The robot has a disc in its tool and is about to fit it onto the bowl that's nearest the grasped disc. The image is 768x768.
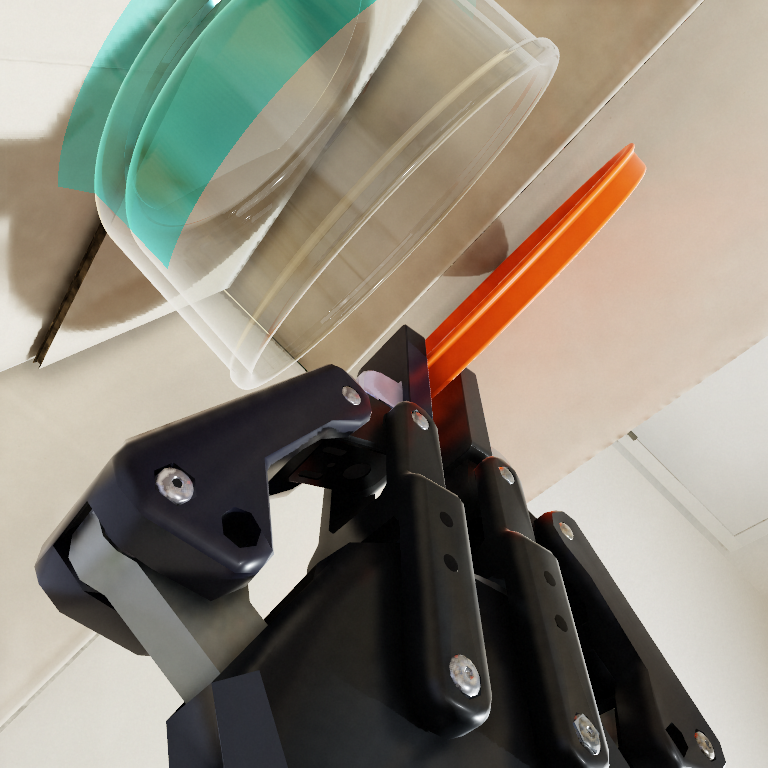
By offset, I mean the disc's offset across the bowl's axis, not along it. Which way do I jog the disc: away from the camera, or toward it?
toward
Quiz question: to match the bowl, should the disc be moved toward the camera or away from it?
Toward it
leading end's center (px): (460, 310)
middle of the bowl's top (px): (398, 239)
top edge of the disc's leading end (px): (620, 150)
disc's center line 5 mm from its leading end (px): (469, 319)
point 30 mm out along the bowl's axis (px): (460, 300)
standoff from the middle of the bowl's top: 3.3 cm
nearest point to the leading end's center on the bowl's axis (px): (466, 306)
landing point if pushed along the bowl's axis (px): (398, 248)
